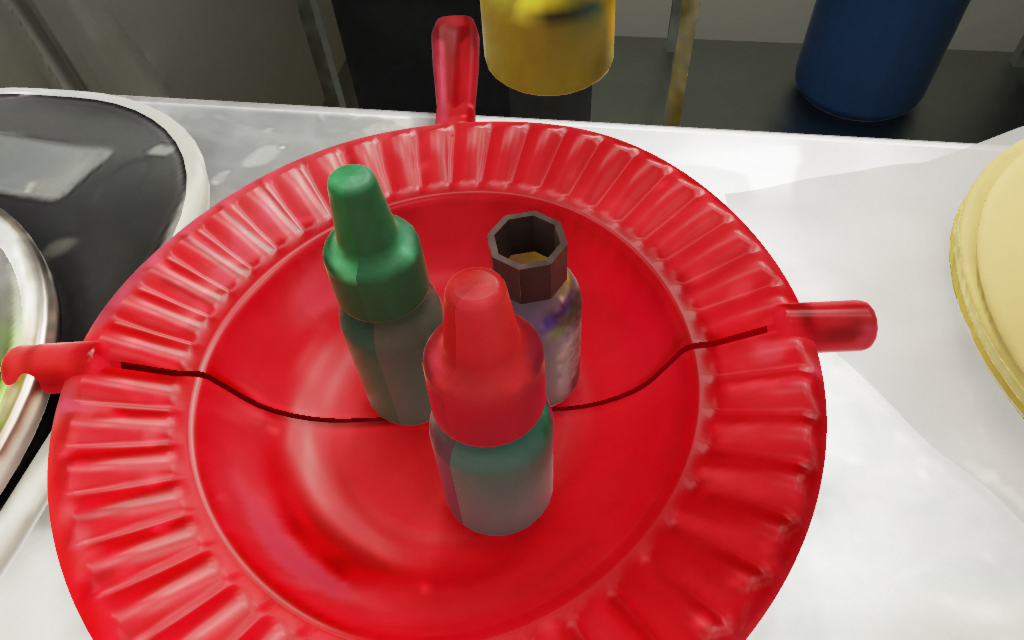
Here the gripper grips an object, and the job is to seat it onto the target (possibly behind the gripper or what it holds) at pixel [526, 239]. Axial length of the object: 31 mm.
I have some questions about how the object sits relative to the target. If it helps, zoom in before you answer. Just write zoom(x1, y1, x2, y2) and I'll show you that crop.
zoom(290, 0, 740, 450)
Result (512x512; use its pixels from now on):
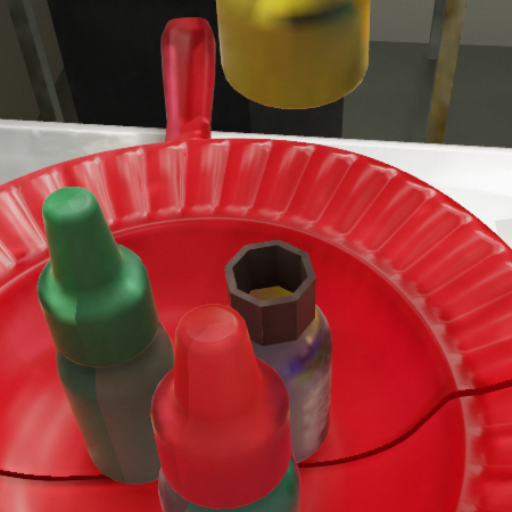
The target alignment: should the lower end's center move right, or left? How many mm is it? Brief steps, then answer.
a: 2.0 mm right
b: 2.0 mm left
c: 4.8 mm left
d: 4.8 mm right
Lower end at (294, 67), target at (269, 272)
Gap along the axis ≈ 39.1 mm
Pushed straight on, it lands at (295, 261)
Its miss has a component of 26.8 px right
Scale that way ≈ 5.55 px/mm
Offset = 26.8 / 5.55 = 4.8 mm
Answer: c
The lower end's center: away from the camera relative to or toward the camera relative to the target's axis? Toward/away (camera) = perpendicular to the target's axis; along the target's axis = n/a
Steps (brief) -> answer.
Lower end at (294, 67), target at (269, 272)
Gap along the axis ≈ 39.1 mm
Pushed straight on, it lands at (295, 261)
Its miss has a component of 10.1 px away from the camera
Scale that way ≈ 4.02 px/mm
Offset = 10.1 / 4.02 = 2.5 mm
Answer: away
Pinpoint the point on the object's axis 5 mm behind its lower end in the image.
(294, 35)
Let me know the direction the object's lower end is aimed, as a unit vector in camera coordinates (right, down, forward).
[0.05, 0.60, 0.80]
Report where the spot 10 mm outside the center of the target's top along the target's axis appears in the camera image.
(267, 231)
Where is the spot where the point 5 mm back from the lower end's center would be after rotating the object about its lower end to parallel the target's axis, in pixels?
(294, 35)
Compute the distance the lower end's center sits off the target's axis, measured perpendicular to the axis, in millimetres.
5.4 mm
